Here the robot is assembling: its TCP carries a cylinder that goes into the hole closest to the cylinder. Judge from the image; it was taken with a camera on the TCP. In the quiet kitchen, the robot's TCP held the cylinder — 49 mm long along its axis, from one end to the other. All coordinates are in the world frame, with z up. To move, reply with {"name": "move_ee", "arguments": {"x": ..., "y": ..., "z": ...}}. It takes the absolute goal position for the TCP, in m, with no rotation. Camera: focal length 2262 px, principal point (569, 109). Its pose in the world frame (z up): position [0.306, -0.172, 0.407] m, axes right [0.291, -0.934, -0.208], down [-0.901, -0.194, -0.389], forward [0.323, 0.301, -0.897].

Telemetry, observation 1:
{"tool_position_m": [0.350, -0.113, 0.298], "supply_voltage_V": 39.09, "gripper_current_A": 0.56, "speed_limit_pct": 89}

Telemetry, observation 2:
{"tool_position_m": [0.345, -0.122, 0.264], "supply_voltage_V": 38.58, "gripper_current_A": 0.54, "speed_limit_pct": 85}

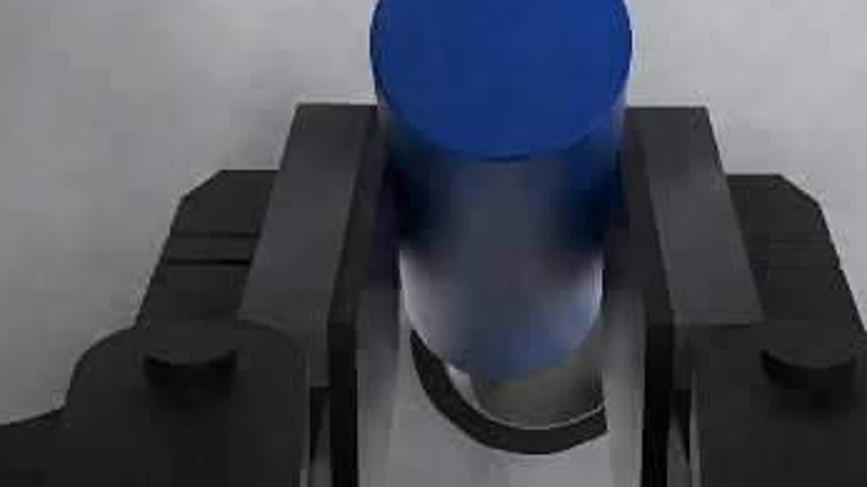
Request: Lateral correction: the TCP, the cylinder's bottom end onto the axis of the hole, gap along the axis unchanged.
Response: {"name": "move_ee", "arguments": {"x": 0.344, "y": -0.125, "z": 0.264}}
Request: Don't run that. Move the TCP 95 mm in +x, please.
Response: {"name": "move_ee", "arguments": {"x": 0.440, "y": -0.122, "z": 0.264}}
